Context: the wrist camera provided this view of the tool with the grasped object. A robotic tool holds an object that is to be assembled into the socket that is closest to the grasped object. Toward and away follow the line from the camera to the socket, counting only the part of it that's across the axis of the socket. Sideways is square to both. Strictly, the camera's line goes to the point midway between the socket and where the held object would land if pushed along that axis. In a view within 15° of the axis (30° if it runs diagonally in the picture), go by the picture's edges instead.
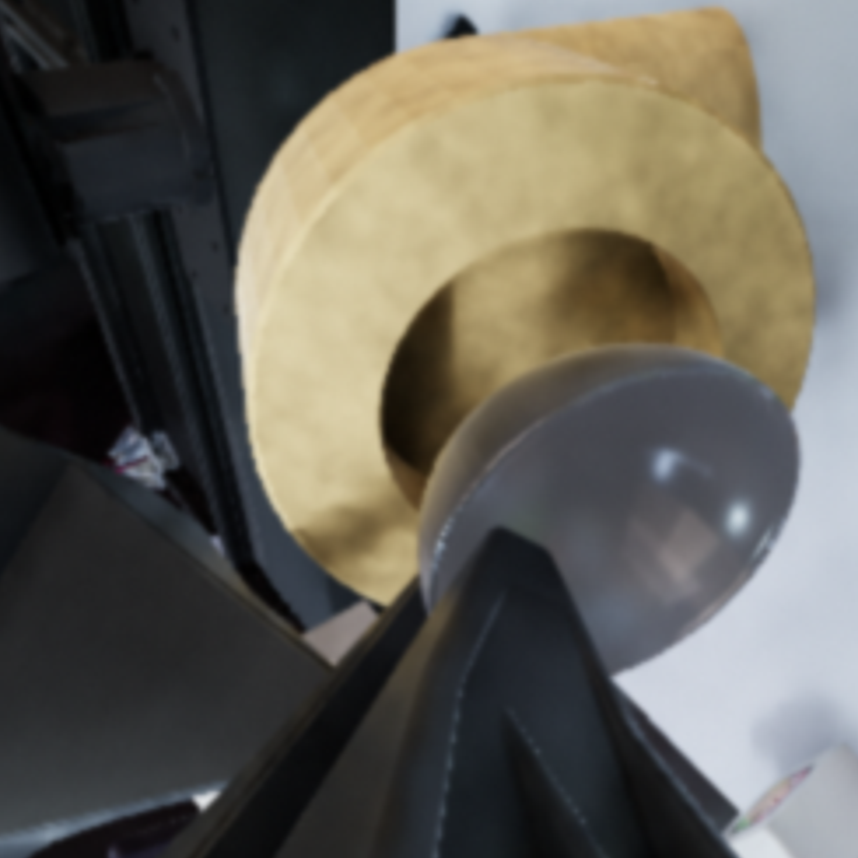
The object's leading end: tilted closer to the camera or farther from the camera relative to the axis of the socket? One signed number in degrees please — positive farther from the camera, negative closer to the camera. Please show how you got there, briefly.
If it were straight, the object would be seen about 37° from end-on
It's seen about 42° from end-on
Its back end leans 42 - 37 = 5° farther from the camera, so its leading end points closer to the camera
=> -5

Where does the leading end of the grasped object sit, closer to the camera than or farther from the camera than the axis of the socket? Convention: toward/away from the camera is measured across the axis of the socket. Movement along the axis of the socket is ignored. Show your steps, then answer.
Leading end at (543, 437), socket at (561, 408)
Gap along the axis ≈ 0.7 mm
Pushed straight in, it lands at (541, 435)
Its miss has a component of 10.0 px farther from the camera
Scale that way ≈ 5.48 px/mm
Offset = 10.0 / 5.48 = 1.8 mm
=> farther
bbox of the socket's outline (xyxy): [378, 227, 722, 547]
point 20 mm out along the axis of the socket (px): (616, 484)
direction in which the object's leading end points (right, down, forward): [-0.41, -0.61, 0.67]
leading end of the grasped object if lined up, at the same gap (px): (563, 411)
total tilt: 6°
